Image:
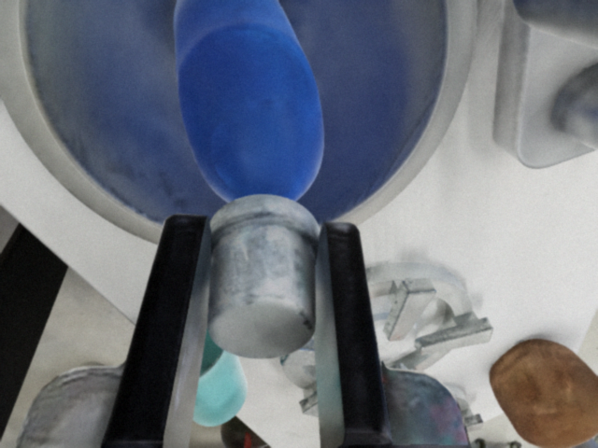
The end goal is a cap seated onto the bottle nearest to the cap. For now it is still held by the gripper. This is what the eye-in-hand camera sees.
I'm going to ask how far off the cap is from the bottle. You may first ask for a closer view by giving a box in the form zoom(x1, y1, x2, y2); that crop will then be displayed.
zoom(130, 90, 410, 370)
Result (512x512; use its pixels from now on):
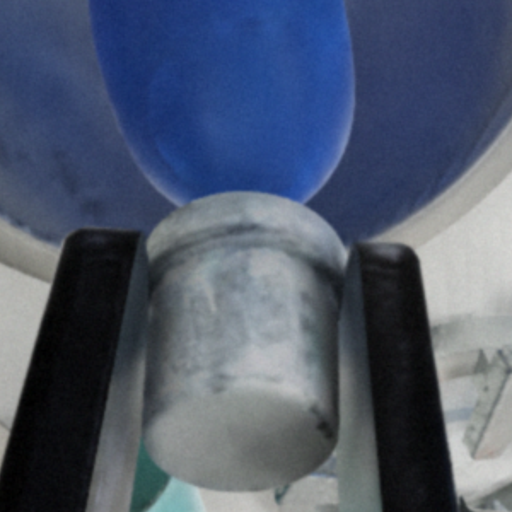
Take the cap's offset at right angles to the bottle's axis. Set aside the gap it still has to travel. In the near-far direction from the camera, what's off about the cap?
It's too far from the camera.
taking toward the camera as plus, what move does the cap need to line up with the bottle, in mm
+3 mm
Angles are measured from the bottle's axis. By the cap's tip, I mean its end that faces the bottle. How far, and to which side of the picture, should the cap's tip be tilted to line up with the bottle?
8° to the left
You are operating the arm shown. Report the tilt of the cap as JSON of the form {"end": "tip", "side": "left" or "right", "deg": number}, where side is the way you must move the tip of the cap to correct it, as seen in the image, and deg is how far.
{"end": "tip", "side": "left", "deg": 8}
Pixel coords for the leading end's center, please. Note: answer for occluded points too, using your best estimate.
(245, 272)
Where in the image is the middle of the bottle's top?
(249, 158)
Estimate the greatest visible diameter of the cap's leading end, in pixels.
207
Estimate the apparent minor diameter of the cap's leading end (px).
152
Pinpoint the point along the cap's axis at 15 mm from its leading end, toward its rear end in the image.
(243, 368)
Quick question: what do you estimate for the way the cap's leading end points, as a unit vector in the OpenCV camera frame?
[-0.05, -0.65, 0.76]
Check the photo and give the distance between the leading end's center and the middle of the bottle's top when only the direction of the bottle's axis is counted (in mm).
21
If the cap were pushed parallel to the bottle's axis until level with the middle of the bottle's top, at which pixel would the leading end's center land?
(228, 178)
